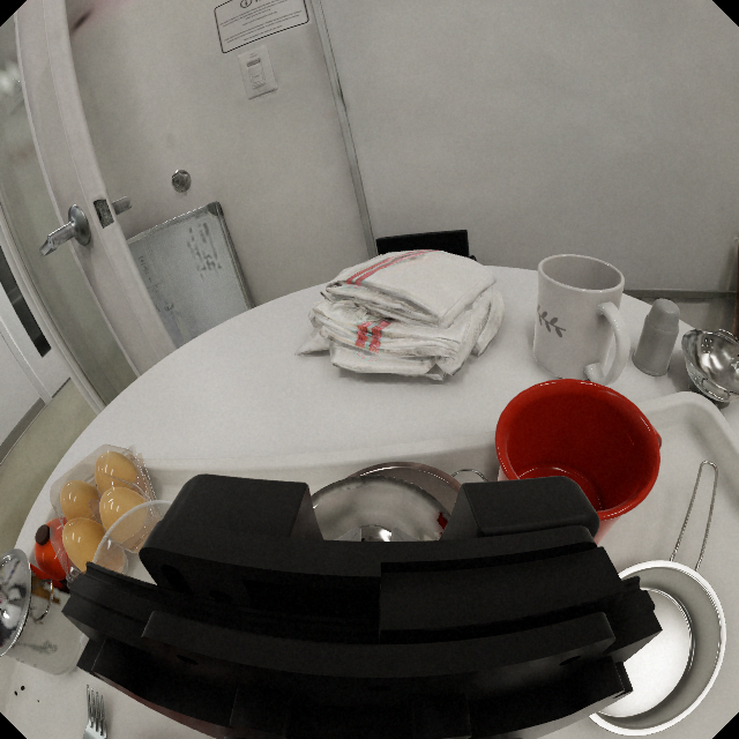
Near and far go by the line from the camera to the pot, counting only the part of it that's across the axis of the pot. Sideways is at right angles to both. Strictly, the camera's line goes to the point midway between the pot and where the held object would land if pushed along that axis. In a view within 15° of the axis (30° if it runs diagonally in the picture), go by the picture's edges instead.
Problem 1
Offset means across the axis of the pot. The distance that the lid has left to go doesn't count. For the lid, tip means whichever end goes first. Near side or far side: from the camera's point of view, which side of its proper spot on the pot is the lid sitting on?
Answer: Near side

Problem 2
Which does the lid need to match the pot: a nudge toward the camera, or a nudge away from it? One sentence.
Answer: It needs a nudge away from the camera.

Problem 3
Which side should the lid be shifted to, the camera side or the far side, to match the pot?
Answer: The far side, 16 mm.

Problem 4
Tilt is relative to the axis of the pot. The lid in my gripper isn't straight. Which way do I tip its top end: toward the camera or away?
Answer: Away from the camera.

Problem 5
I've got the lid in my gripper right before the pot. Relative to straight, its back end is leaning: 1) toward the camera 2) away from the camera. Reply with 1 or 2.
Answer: 1

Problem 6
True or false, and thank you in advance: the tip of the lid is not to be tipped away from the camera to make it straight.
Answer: True

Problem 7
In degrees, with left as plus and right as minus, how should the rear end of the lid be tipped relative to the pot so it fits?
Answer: +6.7°

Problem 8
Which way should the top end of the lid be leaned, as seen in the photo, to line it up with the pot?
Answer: Left

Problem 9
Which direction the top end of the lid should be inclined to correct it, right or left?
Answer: It should be inclined to the left.

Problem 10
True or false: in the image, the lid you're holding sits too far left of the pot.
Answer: True
